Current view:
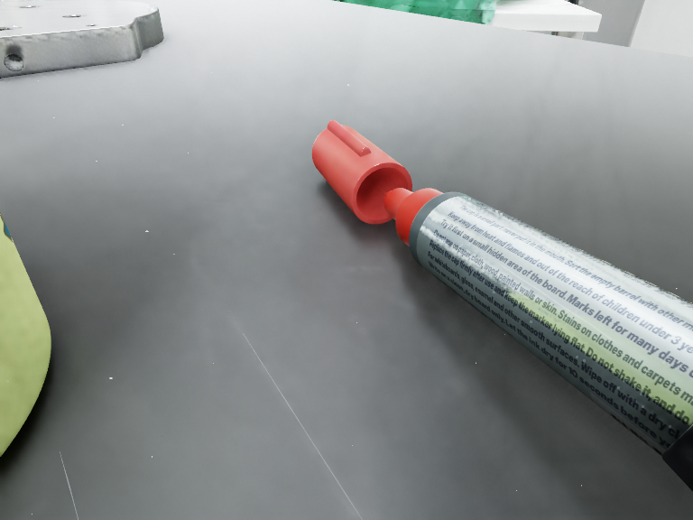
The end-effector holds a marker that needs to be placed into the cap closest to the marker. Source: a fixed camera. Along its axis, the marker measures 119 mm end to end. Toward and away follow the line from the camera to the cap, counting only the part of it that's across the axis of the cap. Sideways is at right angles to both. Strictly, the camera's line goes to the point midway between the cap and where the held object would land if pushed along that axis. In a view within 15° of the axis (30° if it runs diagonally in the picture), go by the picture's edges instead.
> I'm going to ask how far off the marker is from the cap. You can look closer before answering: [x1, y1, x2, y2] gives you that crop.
[320, 140, 480, 300]
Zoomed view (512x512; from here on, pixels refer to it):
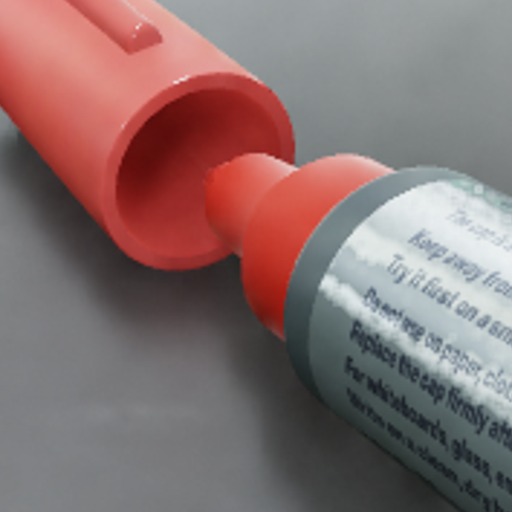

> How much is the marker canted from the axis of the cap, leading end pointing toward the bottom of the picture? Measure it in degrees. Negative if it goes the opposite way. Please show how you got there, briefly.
Leading end at [211, 177]
30 mm back along its center line: [422, 309]
If it were straight, that would be at [410, 364]
The difference has a component of 48.1 px toward the top of the picture
At about 15.32 px/mm, that's 48.1 / 15.32 = 3.1 mm
Its tail end leans asin(3.1 / 30) = 6° that way, so its leading end points toward the bottom of the picture
Answer: 6

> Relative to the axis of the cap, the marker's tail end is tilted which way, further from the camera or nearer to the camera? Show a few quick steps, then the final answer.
If it were straight, the marker would be seen about 38° from end-on
It's seen about 33° from end-on
Its tail end leans 38 - 33 = 5° nearer to the camera, so its leading end points further from the camera
Answer: nearer
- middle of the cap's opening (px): [200, 175]
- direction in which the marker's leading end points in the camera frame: [-0.39, -0.40, 0.83]
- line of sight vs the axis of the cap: 37 deg
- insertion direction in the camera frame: [-0.38, -0.52, 0.76]
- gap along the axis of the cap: 1.5 mm
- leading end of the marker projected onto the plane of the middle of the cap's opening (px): [202, 169]
